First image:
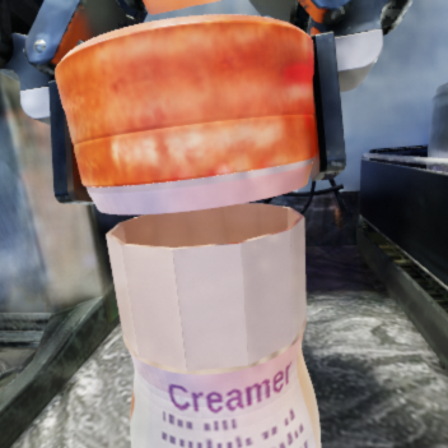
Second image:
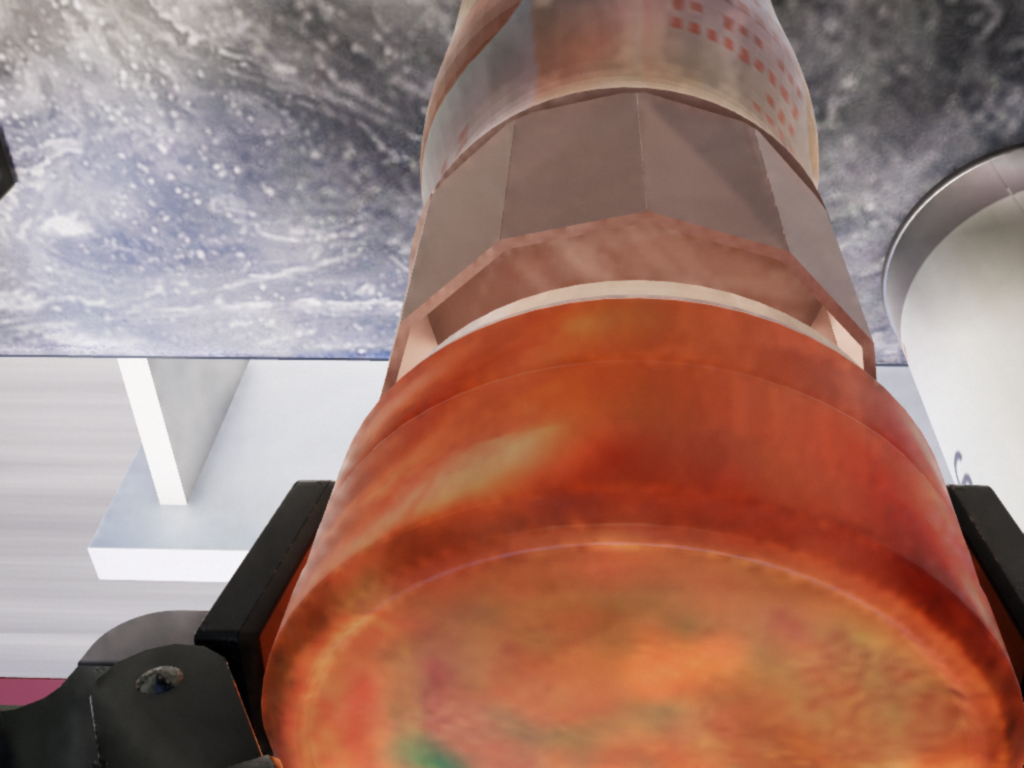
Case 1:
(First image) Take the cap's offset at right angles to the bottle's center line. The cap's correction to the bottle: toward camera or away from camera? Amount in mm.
Away from camera, 3.0 mm.
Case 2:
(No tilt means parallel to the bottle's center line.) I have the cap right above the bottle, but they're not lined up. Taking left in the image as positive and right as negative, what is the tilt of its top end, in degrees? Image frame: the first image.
2°
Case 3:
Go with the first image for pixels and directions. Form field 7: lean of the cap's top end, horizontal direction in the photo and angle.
Left, 2°
